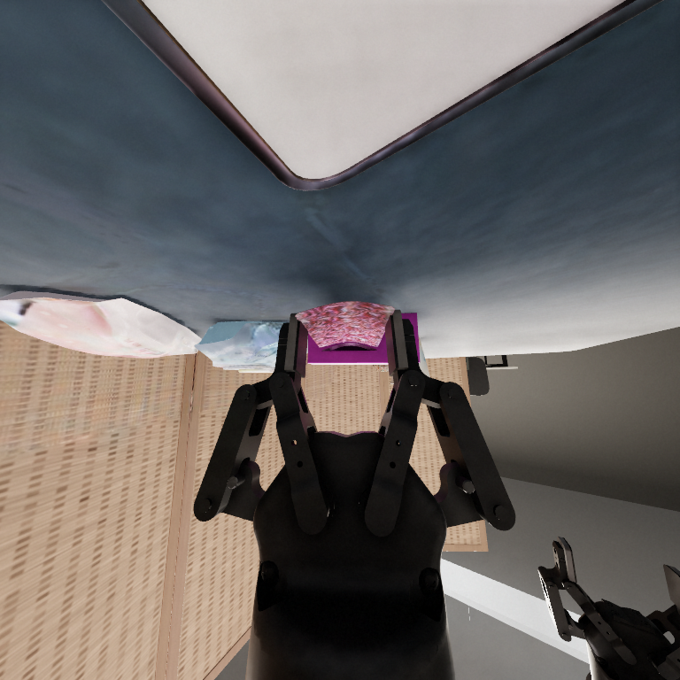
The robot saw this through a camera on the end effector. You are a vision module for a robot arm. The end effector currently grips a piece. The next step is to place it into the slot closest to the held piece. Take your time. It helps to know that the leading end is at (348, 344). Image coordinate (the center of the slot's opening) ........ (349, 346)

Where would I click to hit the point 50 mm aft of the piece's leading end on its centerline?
(346, 328)
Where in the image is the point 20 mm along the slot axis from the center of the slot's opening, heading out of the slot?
(348, 344)
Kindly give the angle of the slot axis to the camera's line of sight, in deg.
7.7°
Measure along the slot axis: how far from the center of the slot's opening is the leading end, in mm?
Unclear when looking along the axis: about 0 to 22 mm. A side view would settle it.
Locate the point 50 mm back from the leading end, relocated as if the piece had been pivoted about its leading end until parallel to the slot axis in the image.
(346, 334)
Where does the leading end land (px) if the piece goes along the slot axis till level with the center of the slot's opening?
(348, 346)
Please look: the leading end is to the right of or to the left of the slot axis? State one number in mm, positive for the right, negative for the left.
-0.4
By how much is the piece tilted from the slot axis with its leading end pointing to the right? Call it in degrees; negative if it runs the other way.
0.4
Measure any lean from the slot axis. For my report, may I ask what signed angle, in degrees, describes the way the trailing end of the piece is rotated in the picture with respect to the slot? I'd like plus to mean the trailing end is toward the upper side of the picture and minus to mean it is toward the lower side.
+5.5°
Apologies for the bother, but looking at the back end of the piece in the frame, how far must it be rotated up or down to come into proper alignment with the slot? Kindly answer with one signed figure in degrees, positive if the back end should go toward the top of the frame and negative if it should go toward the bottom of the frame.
-5.5°
